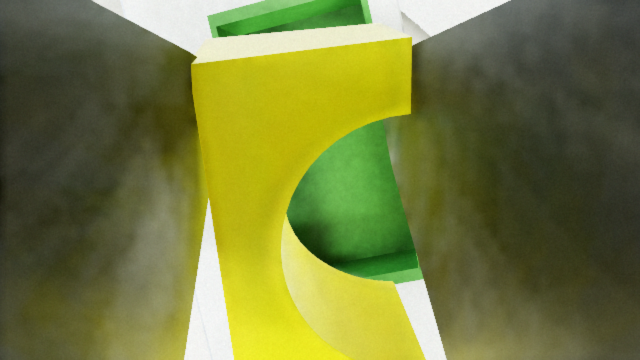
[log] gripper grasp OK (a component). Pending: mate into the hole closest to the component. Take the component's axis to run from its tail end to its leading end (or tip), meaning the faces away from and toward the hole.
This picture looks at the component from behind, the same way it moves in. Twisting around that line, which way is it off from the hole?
Clockwise.
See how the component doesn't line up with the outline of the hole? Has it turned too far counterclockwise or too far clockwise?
clockwise
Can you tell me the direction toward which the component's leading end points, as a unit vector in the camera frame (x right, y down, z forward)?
[-0.06, -0.28, 0.96]
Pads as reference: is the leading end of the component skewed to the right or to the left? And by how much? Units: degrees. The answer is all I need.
0 degrees
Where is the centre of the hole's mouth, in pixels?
(317, 147)
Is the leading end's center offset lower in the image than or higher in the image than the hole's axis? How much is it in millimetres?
7.1 mm lower
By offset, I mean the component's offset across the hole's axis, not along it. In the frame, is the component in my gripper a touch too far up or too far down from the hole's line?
down
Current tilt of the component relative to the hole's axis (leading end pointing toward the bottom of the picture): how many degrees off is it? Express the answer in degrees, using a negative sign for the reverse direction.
-9
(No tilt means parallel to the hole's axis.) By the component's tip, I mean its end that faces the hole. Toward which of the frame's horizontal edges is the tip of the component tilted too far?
Toward the top edge
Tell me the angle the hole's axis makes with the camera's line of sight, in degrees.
10
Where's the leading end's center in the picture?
(308, 192)
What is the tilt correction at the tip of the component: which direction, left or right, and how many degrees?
Right, 12°
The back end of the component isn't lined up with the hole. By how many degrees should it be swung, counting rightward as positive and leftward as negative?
-12°
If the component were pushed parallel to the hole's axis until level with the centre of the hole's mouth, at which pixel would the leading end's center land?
(326, 177)
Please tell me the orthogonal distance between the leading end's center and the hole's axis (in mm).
7.4
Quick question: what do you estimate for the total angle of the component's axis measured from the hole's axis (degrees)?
15
